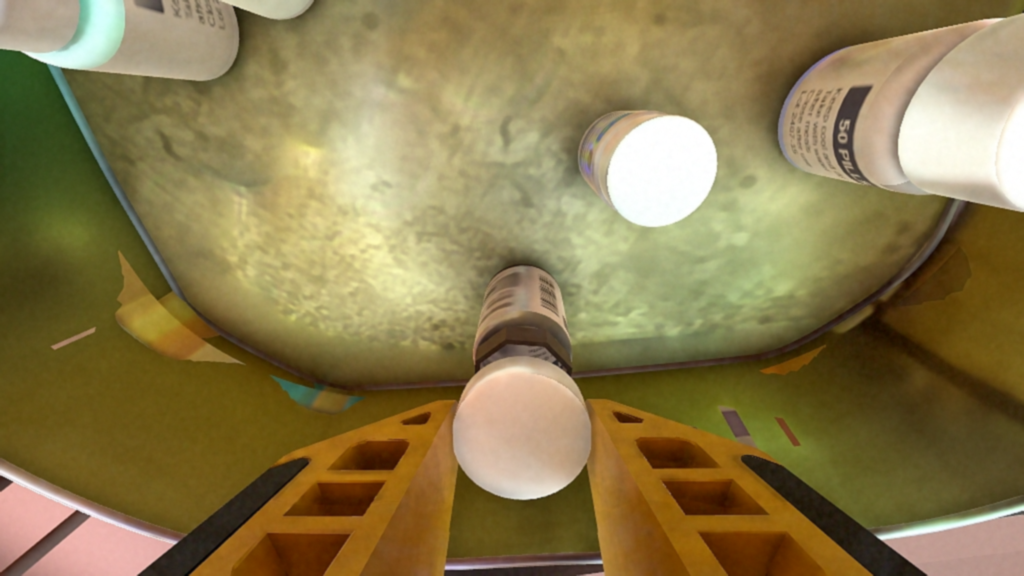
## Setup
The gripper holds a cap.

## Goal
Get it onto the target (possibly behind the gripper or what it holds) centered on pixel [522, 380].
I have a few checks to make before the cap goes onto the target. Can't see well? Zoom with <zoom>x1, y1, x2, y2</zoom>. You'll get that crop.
<zoom>400, 280, 610, 490</zoom>
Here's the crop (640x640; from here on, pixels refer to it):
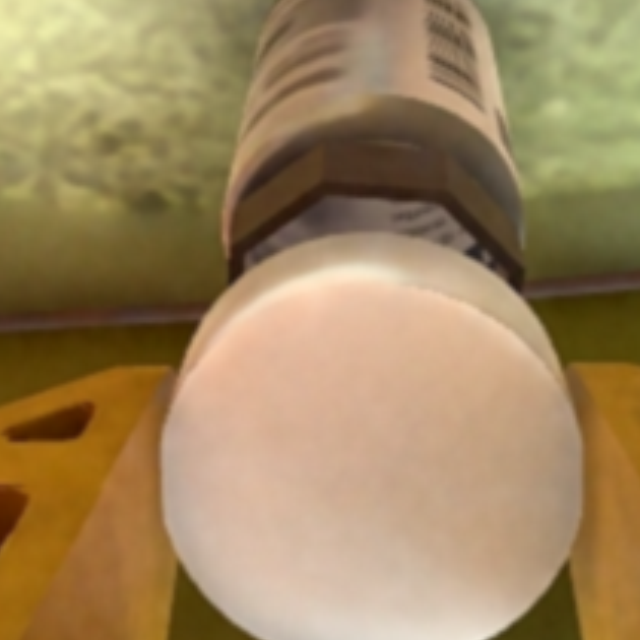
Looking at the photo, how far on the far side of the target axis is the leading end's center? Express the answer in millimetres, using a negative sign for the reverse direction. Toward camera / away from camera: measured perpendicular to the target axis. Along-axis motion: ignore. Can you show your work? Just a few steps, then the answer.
Leading end at (370, 412), target at (372, 307)
Gap along the axis ≈ 6.9 mm
Pushed straight on, it lands at (371, 357)
Its miss has a component of 50.1 px away from the camera
Scale that way ≈ 8.75 px/mm
Offset = 50.1 / 8.75 = 5.7 mm
=> 5.7
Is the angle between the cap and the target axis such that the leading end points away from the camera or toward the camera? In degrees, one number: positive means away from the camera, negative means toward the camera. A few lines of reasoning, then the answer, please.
If it were straight, the cap would be seen about 44° from end-on
It's seen about 30° from end-on
Its back end leans 44 - 30 = 14° toward the camera, so its leading end points away from the camera
=> 14
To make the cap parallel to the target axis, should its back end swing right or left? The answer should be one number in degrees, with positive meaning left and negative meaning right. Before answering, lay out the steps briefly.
Leading end at (370, 412)
10 mm back along its center line: (370, 481)
If it were straight, that would be at (369, 507)
The difference has a component of 1.0 px right
At about 12.95 px/mm, that's 1.0 / 12.95 = 0.1 mm
Its back end leans asin(0.1 / 10) = 1° that way, so its leading end points left
=> 1
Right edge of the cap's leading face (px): (565, 416)
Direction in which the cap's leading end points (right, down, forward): [0.02, -0.19, 0.98]
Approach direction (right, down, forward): [0.03, -0.43, 0.90]
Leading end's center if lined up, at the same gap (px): (371, 360)
